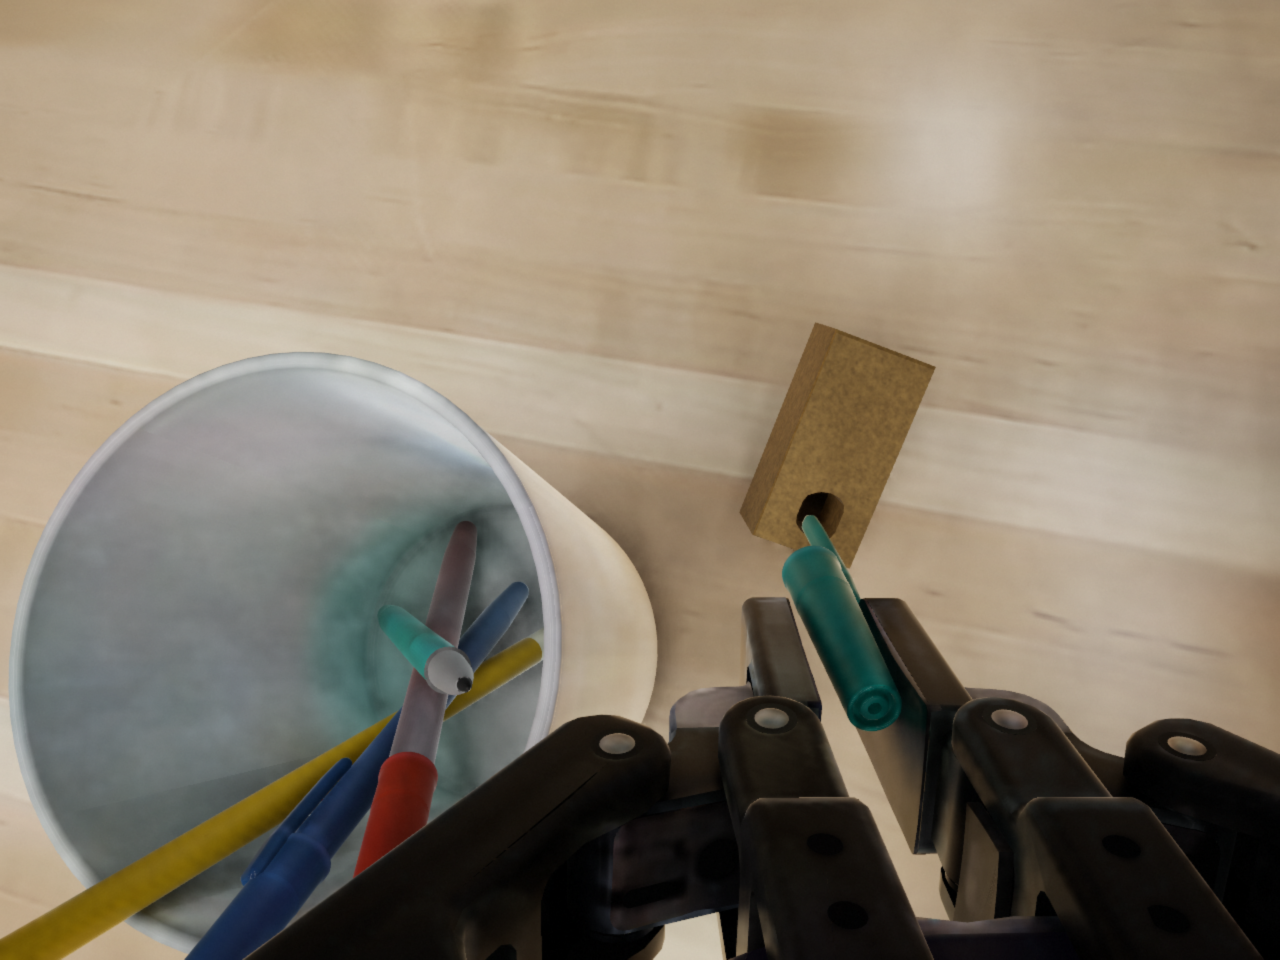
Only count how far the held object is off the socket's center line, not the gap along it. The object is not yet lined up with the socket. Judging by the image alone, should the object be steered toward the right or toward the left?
Toward the right
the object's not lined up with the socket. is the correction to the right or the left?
to the right
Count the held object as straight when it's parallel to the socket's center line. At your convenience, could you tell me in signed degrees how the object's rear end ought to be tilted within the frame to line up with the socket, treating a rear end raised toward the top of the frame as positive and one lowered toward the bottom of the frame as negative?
+11°
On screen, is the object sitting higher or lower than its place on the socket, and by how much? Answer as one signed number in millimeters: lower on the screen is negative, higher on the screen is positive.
+2.4 mm
